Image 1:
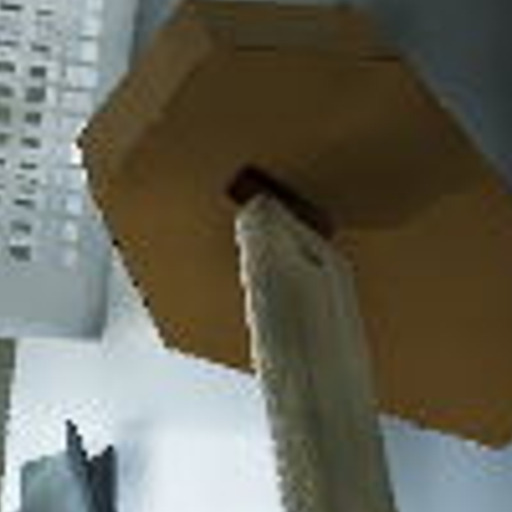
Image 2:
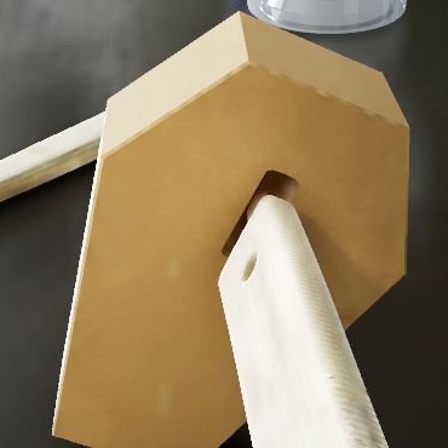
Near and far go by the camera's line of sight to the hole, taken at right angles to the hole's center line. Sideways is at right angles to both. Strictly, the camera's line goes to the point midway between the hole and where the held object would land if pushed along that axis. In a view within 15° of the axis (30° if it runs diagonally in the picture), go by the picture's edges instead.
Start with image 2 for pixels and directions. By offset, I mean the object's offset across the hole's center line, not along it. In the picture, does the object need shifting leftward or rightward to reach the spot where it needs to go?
It needs shifting rightward.

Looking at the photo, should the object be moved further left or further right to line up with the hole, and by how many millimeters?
Further right, 2 mm

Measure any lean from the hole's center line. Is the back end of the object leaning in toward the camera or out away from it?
toward

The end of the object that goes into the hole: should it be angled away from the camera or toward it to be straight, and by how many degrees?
Toward the camera, 11°

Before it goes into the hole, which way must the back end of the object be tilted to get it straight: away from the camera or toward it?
The back end must be tilted 11° away from the camera.

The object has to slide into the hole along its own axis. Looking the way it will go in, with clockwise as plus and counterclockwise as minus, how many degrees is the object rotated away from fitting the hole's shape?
+2°

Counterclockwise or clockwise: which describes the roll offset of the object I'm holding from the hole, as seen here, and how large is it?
Clockwise, 2°.

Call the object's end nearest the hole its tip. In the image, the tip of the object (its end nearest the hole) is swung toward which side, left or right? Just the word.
left

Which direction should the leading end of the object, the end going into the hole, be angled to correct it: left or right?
right
